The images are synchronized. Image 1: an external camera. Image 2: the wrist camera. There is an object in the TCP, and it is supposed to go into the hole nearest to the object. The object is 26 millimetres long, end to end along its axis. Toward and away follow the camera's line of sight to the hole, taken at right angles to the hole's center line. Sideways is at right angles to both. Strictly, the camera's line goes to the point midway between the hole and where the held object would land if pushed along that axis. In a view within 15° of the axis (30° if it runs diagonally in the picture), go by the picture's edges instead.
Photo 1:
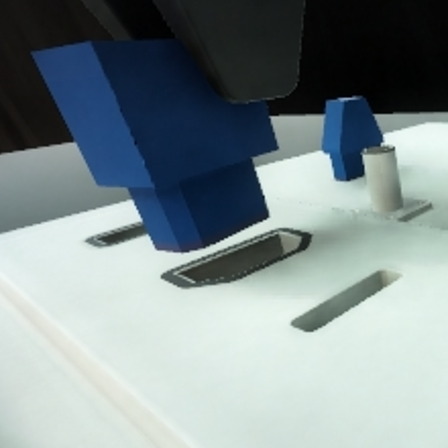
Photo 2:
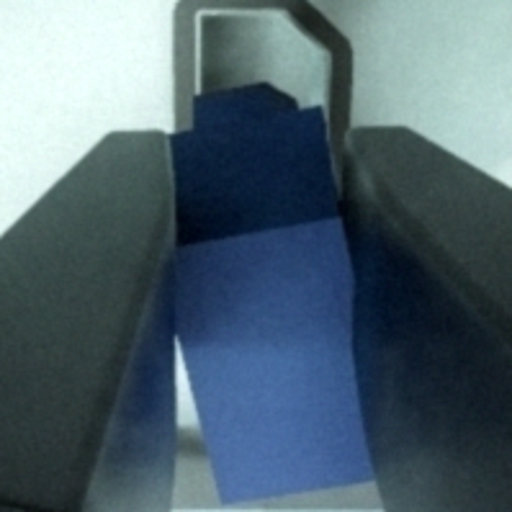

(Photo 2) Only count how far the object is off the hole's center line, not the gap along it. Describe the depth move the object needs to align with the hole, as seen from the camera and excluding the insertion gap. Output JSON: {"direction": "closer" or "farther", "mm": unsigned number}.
{"direction": "closer", "mm": 3}
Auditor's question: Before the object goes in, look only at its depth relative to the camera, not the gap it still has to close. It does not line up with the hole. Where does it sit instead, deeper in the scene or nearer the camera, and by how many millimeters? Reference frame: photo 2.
Deeper in the scene, 3 mm
